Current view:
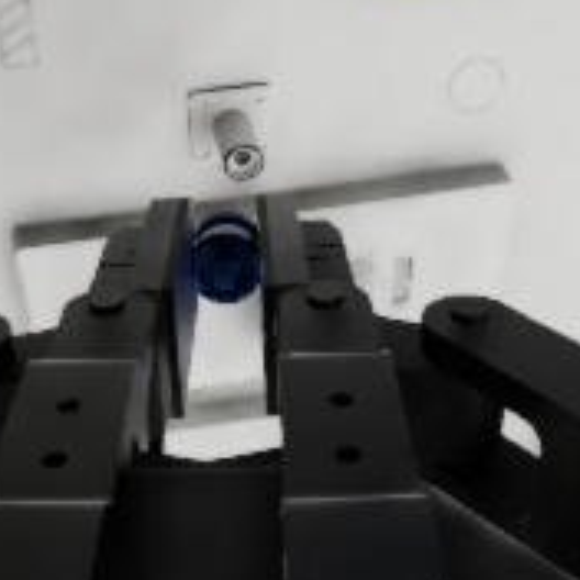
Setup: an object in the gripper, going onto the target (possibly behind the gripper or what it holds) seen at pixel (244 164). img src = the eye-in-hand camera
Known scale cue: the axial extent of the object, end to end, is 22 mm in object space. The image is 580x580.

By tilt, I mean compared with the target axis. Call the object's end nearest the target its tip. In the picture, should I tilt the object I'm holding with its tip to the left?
Yes
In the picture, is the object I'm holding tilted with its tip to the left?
No
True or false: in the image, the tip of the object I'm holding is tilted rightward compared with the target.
True
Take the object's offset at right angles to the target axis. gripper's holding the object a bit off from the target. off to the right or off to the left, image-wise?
to the left
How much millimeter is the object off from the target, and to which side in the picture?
7.7 mm to the left
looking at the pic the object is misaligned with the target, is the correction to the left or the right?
to the right
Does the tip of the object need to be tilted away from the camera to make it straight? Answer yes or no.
no
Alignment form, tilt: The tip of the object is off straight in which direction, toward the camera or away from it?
The tip is off straight by 25° away from the camera.
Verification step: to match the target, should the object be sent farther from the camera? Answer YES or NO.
NO
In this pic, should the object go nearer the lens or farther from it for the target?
Nearer
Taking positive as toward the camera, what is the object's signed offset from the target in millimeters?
-2.3 mm
